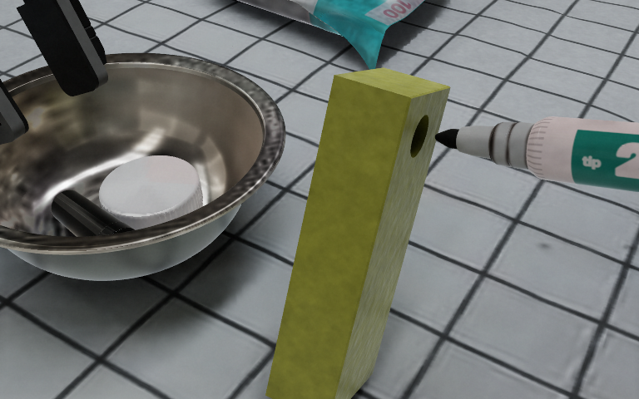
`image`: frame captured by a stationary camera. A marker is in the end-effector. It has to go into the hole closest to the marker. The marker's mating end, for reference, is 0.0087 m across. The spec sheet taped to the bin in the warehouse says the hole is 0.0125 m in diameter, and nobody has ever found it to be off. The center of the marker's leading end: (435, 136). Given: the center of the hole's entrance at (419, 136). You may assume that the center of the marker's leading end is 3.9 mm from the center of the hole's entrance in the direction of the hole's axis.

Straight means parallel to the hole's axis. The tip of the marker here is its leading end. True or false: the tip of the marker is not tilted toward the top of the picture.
True
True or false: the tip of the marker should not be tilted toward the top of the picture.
False
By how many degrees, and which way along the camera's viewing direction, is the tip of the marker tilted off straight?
14° away from the camera
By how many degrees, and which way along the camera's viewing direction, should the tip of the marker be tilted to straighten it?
14° toward the camera
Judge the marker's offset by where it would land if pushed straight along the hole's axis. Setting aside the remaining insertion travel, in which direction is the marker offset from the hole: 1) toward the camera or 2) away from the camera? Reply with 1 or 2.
2
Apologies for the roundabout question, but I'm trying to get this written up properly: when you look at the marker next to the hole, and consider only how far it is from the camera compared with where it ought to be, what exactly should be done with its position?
Move it closer to the camera
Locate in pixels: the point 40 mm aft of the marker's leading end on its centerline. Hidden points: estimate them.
(580, 151)
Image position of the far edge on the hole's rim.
(425, 138)
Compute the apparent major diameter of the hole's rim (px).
45 px
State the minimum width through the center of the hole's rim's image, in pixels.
12 px
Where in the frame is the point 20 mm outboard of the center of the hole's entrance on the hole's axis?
(488, 158)
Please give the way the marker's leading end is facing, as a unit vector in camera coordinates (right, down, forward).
[-0.79, -0.14, 0.60]
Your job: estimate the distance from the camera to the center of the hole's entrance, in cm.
19.9 cm
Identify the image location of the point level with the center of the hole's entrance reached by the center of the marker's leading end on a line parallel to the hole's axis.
(423, 132)
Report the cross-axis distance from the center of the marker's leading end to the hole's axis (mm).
2 mm
